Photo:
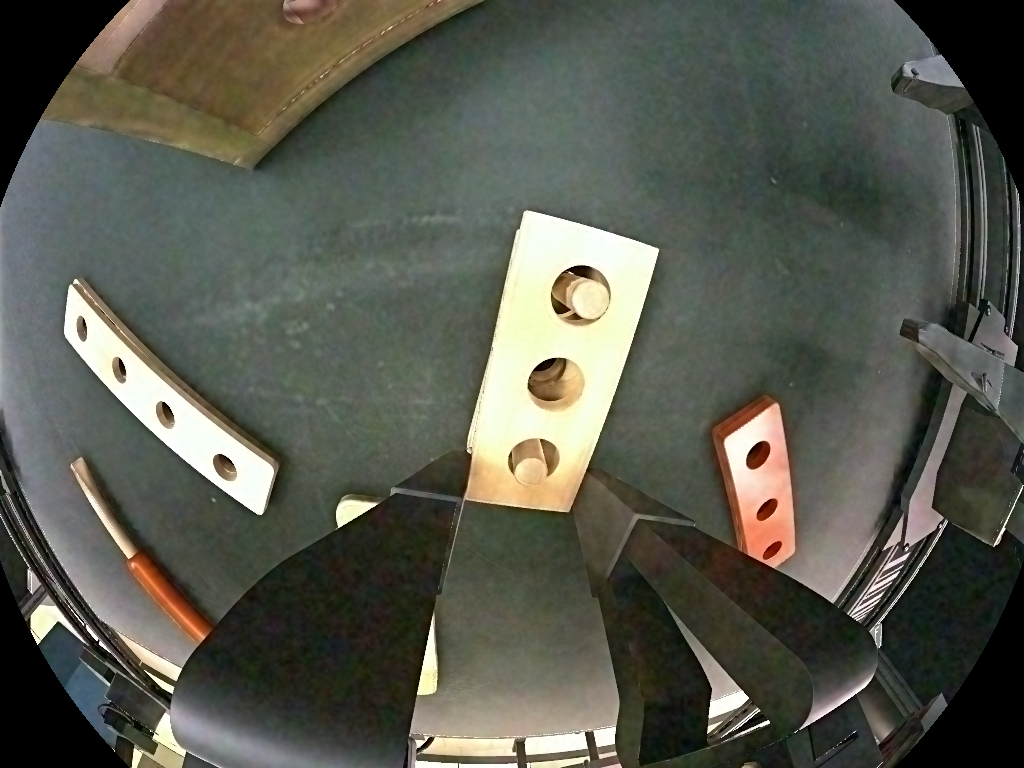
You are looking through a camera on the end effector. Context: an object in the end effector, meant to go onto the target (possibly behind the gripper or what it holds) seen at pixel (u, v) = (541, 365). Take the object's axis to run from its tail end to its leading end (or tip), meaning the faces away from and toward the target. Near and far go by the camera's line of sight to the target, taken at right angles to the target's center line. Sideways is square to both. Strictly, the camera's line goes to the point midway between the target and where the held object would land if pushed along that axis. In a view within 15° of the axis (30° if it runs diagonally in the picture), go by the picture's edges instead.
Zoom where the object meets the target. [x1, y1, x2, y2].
[370, 40, 910, 580]
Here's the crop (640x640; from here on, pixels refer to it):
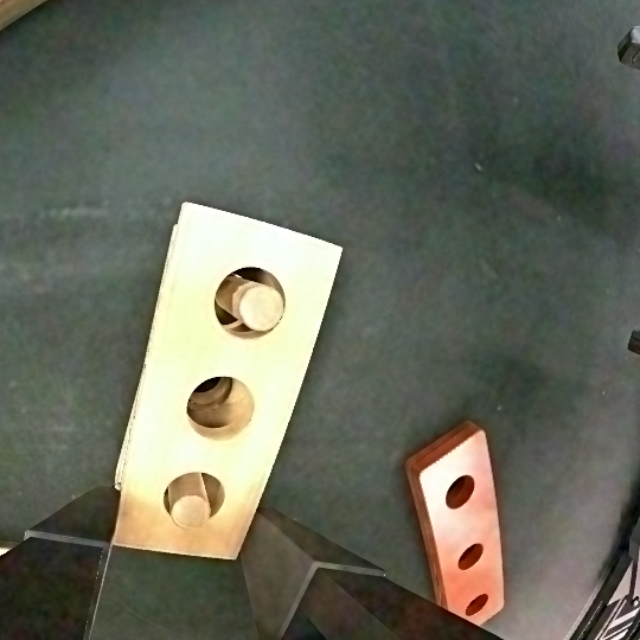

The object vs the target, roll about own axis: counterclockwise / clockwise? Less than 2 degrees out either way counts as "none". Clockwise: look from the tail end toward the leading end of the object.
none

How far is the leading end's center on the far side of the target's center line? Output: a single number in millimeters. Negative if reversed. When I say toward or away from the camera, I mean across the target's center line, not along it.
-2.0

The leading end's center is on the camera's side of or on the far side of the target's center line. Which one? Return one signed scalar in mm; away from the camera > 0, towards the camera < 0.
-2.0

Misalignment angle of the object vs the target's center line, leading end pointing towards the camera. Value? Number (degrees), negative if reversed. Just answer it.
4
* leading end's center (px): (213, 401)
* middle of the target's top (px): (203, 386)
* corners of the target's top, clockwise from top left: (173, 221), (300, 254), (225, 520), (115, 504)
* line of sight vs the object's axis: 25 degrees
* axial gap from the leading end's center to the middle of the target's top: 17.0 mm
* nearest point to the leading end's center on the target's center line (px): (215, 410)
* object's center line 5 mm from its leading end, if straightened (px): (217, 410)
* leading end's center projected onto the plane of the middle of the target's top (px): (201, 378)
